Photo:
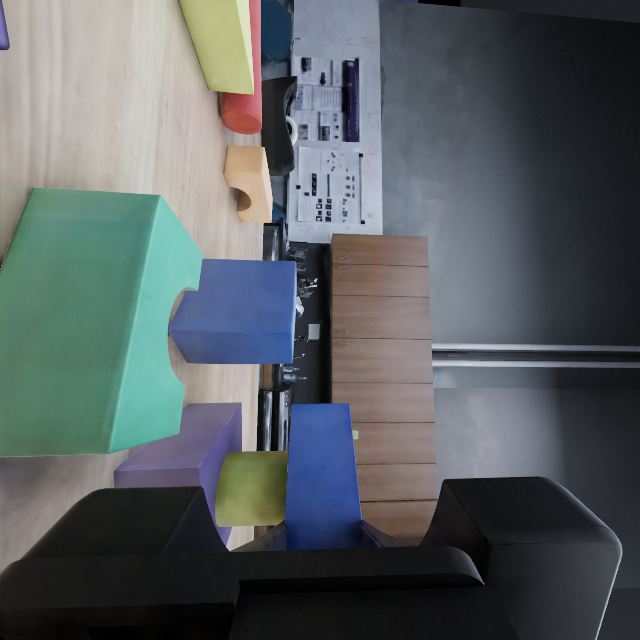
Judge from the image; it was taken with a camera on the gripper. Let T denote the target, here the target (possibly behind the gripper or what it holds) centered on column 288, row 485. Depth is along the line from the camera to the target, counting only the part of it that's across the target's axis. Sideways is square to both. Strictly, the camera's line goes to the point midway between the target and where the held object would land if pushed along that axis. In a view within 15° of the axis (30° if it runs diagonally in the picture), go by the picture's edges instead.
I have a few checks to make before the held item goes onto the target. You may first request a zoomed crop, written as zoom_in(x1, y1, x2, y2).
zoom_in(230, 380, 490, 640)
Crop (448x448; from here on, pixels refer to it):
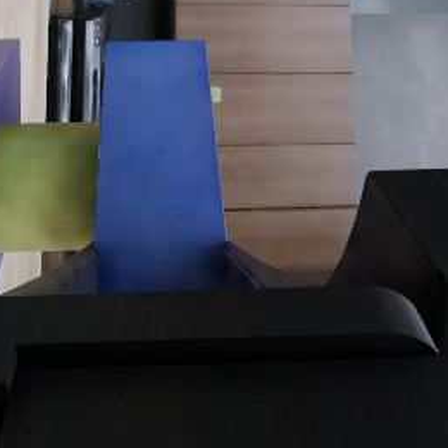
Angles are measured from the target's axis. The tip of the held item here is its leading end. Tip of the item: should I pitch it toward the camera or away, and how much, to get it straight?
Toward, 3°
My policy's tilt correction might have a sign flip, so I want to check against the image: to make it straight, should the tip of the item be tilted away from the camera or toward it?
The tip should be tilted toward the camera.
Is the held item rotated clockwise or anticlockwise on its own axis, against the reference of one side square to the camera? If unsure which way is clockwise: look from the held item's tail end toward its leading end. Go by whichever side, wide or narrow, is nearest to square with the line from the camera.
clockwise
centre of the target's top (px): (100, 181)
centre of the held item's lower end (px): (108, 186)
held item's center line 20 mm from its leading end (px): (163, 184)
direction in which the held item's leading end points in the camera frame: [-1.00, 0.02, -0.01]
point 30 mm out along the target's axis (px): (183, 179)
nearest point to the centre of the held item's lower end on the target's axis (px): (107, 181)
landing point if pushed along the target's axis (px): (100, 186)
